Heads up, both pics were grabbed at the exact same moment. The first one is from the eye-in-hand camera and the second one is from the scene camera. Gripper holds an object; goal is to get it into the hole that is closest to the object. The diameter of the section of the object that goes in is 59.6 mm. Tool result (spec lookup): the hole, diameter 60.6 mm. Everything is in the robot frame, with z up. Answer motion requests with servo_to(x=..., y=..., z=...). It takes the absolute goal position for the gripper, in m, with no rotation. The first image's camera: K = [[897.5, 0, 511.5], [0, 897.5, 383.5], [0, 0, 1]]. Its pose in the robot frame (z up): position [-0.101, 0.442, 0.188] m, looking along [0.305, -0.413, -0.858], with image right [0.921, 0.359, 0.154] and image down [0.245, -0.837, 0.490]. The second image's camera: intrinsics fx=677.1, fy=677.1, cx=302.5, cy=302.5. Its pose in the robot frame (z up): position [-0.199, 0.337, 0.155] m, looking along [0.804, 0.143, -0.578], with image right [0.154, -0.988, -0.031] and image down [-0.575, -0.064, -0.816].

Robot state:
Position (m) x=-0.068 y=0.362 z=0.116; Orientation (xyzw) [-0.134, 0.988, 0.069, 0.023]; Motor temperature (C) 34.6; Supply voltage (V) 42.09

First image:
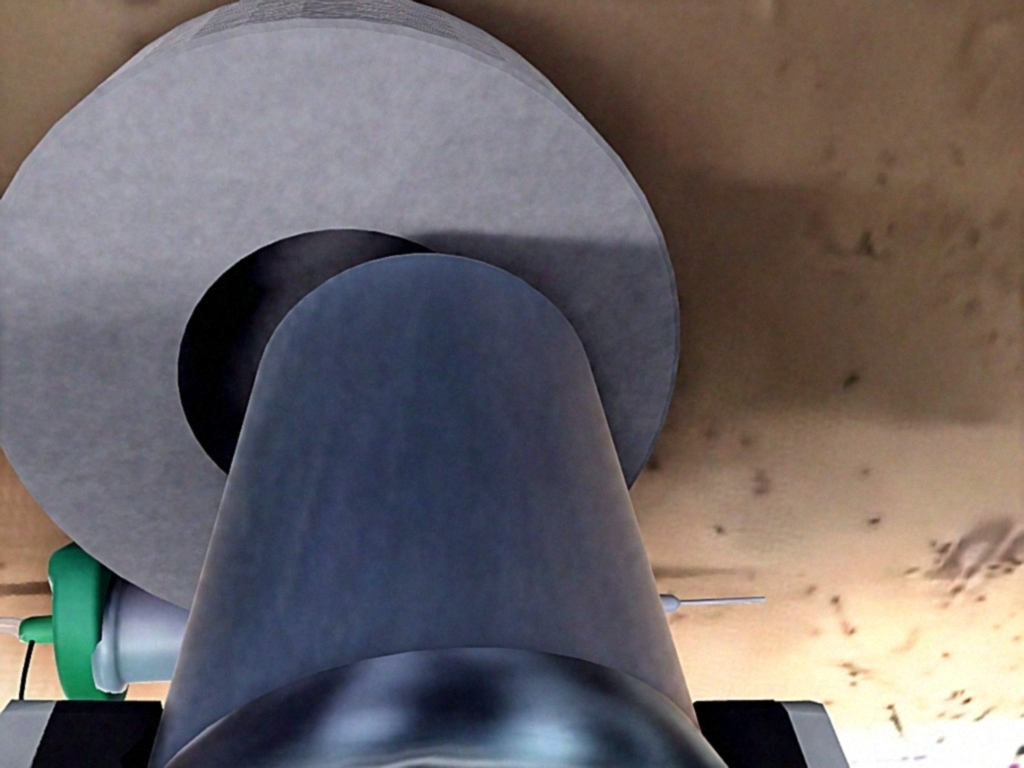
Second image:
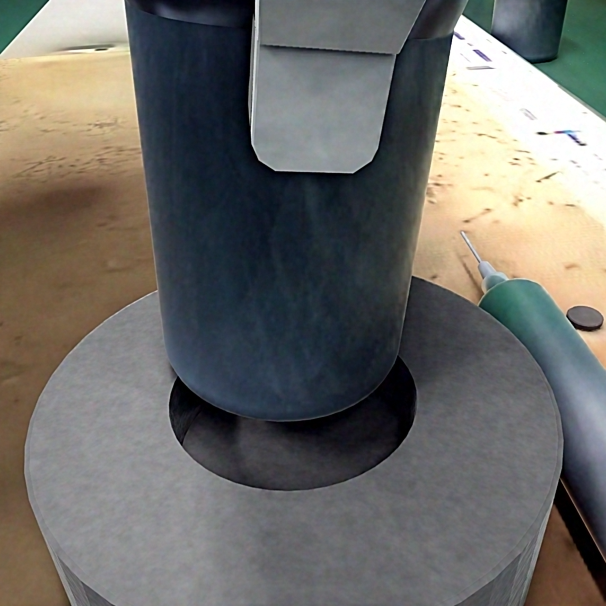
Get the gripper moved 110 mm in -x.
servo_to(x=-0.178, y=0.362, z=0.116)
